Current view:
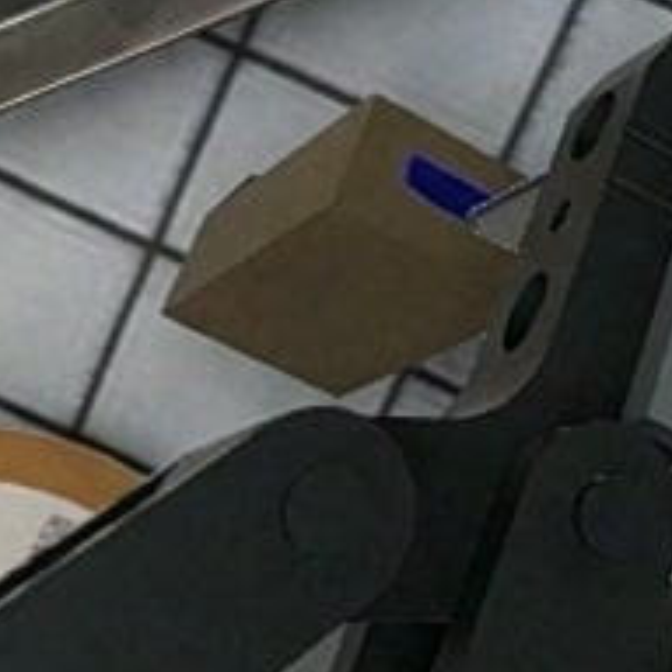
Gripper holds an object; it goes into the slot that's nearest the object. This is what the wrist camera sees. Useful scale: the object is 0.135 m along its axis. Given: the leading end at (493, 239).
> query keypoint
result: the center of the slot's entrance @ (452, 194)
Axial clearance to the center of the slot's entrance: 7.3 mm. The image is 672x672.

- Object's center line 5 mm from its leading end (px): (508, 230)
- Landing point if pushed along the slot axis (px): (463, 254)
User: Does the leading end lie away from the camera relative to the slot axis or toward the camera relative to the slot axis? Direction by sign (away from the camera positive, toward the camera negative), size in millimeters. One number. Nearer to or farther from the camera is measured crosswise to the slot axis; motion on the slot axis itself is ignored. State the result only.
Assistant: -2.6
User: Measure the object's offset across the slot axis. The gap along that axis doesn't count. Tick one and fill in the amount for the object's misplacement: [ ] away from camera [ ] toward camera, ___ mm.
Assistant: Toward camera, 2.6 mm
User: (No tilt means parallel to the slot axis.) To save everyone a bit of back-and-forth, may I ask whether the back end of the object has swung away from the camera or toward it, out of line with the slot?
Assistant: Toward
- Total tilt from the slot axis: 9.0°
